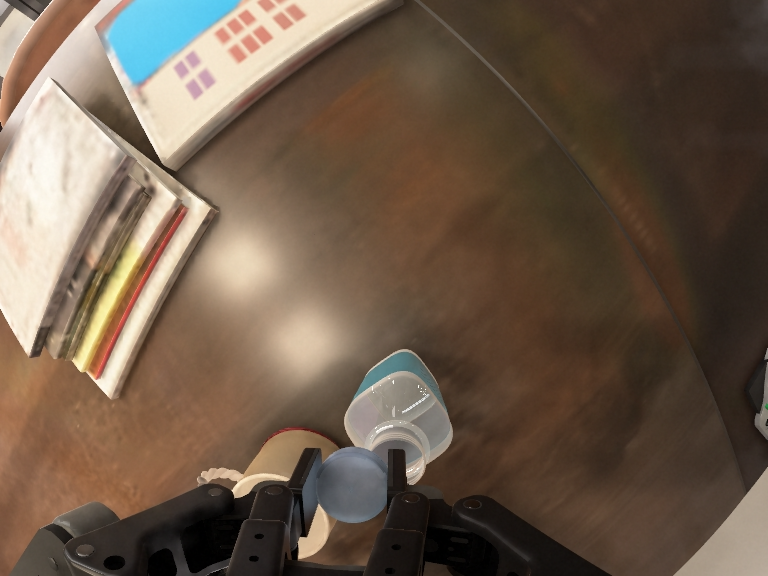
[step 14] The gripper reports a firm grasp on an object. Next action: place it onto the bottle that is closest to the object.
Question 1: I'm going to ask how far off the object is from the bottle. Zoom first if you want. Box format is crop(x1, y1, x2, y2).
crop(220, 330, 460, 570)
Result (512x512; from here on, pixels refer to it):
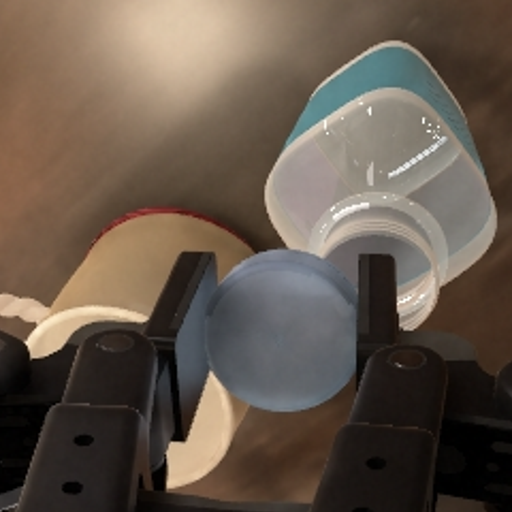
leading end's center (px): (287, 321)
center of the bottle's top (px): (375, 287)
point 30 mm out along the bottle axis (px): (369, 357)
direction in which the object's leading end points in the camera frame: [0.00, 0.27, 0.96]
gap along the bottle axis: 8.5 mm
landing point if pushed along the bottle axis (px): (292, 303)
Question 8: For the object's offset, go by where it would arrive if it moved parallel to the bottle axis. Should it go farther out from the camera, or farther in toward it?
Farther in toward the camera, 7.2 mm.
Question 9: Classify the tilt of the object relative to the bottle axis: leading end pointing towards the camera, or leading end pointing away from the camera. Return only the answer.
away
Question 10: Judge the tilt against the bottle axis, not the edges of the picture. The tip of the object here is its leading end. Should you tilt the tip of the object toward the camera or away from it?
toward
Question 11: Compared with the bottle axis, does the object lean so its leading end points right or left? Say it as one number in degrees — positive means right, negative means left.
-1
